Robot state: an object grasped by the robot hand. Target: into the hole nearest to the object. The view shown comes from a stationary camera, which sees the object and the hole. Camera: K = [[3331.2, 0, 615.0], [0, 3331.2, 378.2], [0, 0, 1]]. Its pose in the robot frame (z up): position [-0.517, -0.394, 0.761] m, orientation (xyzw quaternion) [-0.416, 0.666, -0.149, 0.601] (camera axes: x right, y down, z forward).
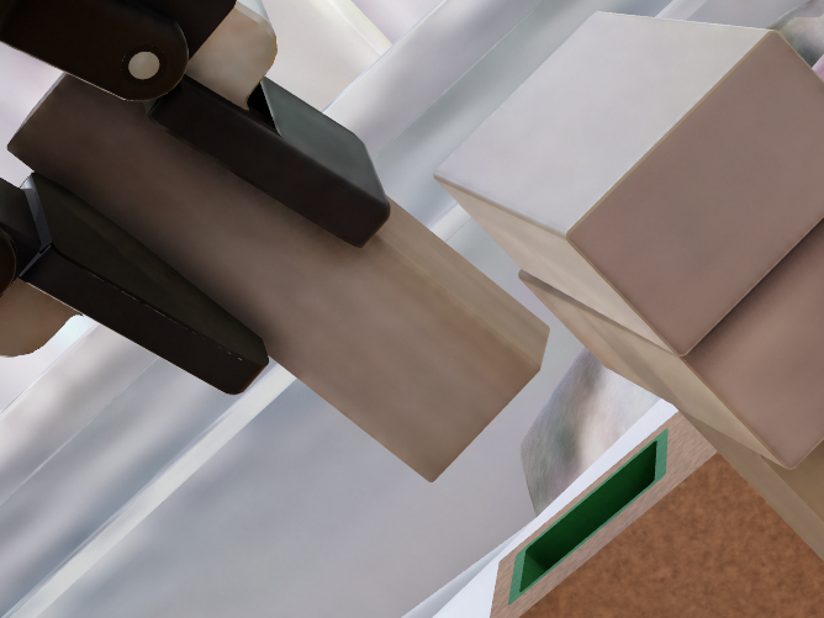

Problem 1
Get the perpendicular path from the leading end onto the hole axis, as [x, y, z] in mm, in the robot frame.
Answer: [-1.8, 0.6, 0.0]
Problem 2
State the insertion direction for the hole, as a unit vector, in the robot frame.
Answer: [0.00, 0.00, -1.00]
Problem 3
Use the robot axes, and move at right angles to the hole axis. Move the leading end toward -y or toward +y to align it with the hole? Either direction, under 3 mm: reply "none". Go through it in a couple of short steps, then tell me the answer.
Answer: Move to the right ≈ -1.2 mm, along [0.34, -0.94, 0.00]
Move away from the viewer ≈ -1.5 mm, along [0.94, 0.34, 0.00]
y: -1.2 × -0.94 + -1.5 × 0.34 = 0.6 mm
=> none
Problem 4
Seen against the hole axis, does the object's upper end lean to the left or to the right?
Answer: left
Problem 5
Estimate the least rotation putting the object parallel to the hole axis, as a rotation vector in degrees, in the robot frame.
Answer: [7, 1, 0]
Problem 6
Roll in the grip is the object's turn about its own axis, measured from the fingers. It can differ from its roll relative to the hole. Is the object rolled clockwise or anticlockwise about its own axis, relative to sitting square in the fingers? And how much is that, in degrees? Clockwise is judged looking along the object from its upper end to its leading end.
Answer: clockwise, 6°
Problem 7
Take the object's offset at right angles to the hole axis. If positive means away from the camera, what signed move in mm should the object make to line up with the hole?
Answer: -1.5 mm
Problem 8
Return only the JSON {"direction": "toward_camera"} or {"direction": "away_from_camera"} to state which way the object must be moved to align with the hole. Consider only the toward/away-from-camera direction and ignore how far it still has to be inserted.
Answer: {"direction": "toward_camera"}
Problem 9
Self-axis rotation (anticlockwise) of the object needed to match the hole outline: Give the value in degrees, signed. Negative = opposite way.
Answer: 5
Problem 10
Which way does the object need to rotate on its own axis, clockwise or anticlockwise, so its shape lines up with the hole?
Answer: anticlockwise
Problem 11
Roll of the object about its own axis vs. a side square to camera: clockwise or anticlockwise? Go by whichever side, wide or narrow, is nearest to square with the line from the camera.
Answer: clockwise
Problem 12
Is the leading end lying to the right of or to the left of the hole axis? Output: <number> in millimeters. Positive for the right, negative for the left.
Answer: 1.2
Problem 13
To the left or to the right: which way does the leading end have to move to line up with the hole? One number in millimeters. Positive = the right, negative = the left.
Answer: -1.2
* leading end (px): [492, 406]
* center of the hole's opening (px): [588, 515]
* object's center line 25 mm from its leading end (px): [355, 296]
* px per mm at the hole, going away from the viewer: 1.8
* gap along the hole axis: 21.0 mm
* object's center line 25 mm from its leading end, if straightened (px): [369, 282]
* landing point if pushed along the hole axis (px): [592, 508]
